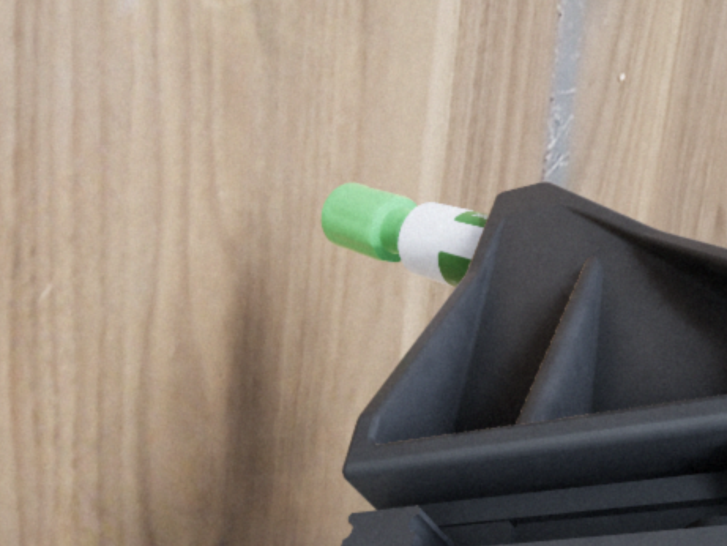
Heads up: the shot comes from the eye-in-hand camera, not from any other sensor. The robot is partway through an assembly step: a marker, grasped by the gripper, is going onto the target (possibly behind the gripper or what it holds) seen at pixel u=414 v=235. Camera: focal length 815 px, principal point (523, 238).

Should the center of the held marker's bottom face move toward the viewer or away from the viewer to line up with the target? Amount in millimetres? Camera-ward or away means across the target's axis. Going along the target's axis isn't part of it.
away, 3.2 mm
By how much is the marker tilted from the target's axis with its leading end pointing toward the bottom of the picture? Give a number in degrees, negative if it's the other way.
1
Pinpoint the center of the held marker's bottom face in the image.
(426, 238)
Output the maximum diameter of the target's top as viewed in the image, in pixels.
44 px
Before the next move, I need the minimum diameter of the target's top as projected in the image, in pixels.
34 px
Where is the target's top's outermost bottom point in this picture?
(407, 256)
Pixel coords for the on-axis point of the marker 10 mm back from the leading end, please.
(455, 246)
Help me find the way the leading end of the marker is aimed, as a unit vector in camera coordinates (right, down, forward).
[-0.73, -0.17, 0.66]
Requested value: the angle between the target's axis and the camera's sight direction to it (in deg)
41°
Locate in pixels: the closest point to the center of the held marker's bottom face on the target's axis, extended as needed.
(435, 241)
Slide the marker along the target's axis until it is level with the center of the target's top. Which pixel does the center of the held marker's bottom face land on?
(404, 232)
